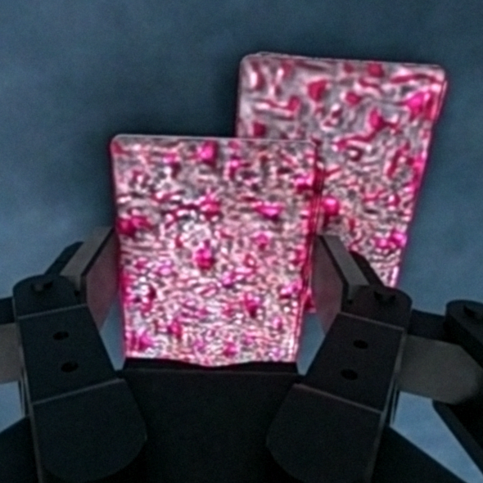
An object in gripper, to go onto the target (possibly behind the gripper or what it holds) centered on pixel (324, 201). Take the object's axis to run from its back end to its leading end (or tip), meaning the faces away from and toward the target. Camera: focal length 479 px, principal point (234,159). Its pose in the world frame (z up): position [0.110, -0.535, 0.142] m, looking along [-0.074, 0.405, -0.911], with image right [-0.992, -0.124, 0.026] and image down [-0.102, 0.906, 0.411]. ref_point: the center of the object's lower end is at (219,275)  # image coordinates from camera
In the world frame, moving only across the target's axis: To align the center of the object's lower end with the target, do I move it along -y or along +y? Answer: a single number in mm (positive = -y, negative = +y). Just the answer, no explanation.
30.8
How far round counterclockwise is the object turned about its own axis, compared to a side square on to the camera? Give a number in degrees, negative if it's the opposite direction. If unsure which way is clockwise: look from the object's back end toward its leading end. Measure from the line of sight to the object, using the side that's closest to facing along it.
-1
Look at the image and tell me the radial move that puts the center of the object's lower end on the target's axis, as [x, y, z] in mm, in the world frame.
[-29.8, -30.8, 0.0]
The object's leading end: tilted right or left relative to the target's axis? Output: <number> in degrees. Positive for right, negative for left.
1
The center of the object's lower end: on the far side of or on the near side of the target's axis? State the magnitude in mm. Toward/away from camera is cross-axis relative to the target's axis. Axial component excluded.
Far side, 20.7 mm
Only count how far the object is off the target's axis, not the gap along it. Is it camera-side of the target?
No.
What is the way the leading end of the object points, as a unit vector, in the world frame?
[-0.02, 0.00, -1.00]
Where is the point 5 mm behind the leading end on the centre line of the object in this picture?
(219,284)
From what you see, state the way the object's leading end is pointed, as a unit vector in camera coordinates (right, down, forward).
[-0.01, -0.41, 0.91]
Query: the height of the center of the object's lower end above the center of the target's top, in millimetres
1.7 mm
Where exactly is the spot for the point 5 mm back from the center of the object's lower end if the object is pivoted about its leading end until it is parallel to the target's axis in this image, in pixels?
(219,284)
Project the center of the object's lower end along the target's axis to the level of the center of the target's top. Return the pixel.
(219,272)
